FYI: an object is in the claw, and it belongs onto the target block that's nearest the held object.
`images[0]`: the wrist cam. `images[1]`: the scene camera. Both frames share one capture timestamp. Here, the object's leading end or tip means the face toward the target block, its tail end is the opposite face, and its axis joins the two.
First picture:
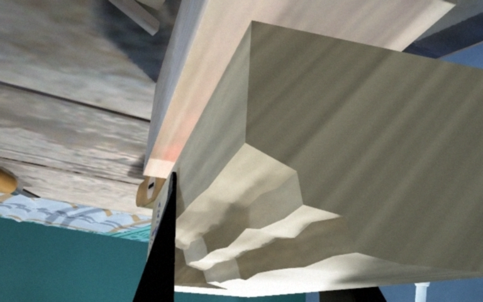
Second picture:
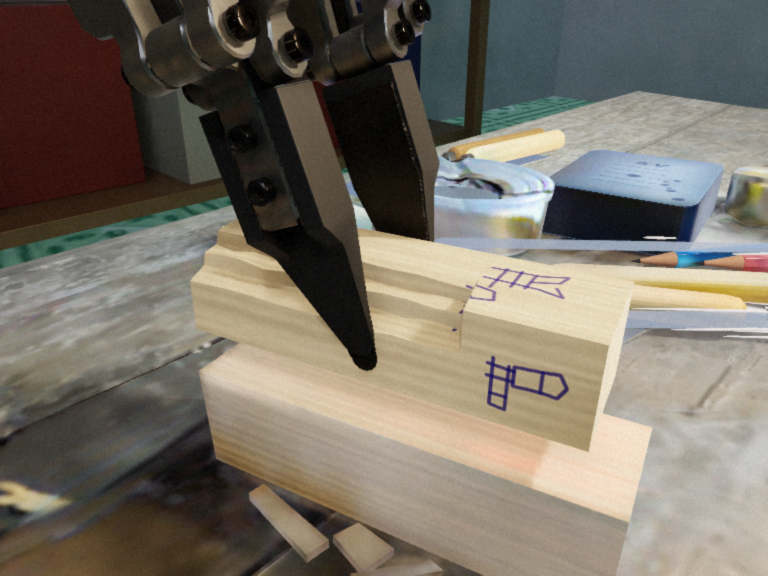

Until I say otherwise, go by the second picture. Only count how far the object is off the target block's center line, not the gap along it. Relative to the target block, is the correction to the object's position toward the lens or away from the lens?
Toward the lens
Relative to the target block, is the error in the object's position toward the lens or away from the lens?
Away from the lens
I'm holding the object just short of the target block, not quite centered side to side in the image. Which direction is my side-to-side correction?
Rightward.
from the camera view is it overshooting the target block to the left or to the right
to the left
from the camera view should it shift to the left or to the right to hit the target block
to the right
